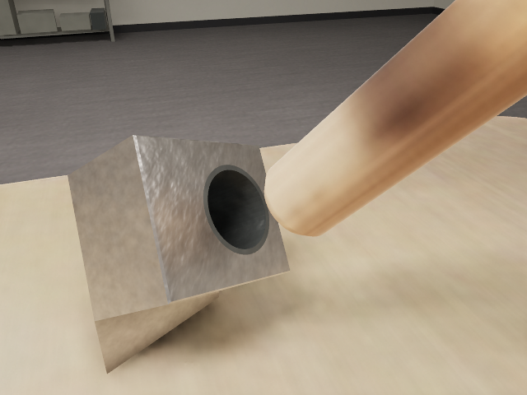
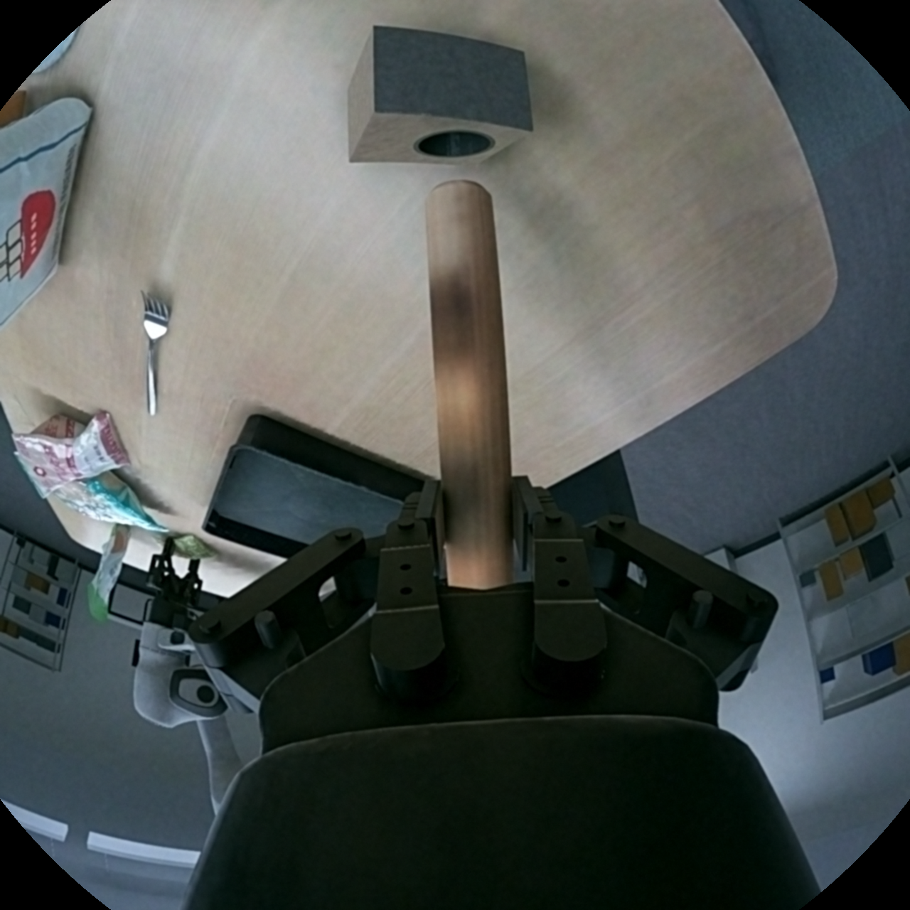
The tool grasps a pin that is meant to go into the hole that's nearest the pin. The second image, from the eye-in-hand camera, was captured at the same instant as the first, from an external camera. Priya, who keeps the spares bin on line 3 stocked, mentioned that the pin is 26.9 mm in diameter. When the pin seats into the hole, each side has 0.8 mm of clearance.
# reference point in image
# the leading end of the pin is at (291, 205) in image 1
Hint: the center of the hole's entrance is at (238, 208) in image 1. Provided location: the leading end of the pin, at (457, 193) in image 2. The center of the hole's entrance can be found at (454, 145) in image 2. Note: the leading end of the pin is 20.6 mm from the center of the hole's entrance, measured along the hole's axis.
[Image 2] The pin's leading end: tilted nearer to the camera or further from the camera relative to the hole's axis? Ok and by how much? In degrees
Further, 16°

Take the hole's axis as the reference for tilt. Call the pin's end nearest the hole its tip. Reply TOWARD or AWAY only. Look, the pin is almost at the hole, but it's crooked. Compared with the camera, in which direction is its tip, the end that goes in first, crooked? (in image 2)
AWAY

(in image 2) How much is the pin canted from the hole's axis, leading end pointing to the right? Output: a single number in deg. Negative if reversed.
-1

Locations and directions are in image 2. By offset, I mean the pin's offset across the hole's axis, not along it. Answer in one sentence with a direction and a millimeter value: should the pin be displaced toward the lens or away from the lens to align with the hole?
It should be displaced 5.0 mm toward the lens.

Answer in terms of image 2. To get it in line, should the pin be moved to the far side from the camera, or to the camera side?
To the camera side, 5.0 mm.

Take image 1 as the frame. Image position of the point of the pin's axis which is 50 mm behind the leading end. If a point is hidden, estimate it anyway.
(413, 108)

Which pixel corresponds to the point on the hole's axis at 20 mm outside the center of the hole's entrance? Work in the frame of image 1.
(282, 192)

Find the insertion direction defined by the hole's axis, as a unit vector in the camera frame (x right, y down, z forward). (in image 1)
[-0.74, 0.28, 0.61]

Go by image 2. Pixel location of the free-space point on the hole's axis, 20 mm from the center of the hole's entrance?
(457, 189)

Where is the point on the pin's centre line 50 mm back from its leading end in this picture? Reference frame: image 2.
(466, 306)

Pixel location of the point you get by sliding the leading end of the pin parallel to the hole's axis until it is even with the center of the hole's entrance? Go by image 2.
(455, 149)

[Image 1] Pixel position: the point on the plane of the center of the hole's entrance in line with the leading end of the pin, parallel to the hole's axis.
(245, 220)

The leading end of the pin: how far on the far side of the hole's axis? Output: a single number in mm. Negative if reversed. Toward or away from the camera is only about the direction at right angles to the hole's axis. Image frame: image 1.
1.5
